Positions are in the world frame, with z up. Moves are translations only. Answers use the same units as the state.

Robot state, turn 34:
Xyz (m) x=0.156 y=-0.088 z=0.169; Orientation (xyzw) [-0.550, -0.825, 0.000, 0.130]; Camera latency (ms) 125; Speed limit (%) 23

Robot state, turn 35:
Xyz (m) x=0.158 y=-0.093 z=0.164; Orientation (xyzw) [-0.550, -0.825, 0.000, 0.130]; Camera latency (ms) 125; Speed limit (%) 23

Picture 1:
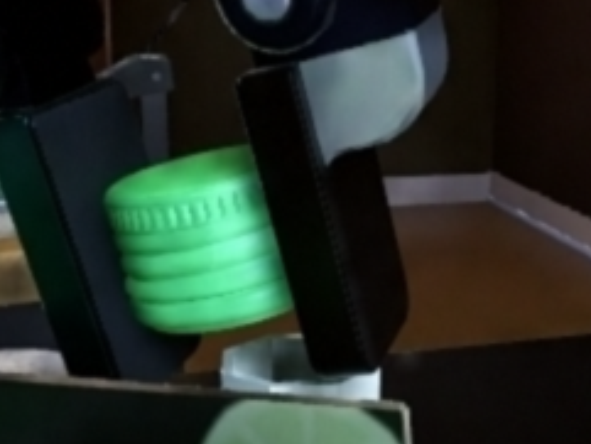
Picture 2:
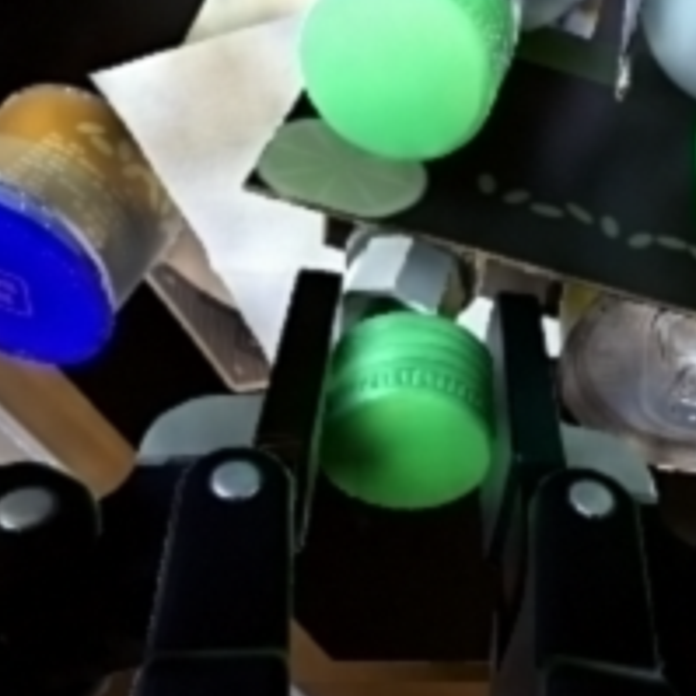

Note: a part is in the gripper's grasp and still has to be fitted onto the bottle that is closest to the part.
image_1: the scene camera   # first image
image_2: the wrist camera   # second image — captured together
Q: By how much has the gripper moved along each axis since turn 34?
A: x=0.002 y=-0.005 z=-0.005
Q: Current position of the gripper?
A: x=0.158 y=-0.093 z=0.164
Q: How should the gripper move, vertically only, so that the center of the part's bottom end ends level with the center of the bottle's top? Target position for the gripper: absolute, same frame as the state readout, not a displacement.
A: x=0.158 y=-0.093 z=0.156
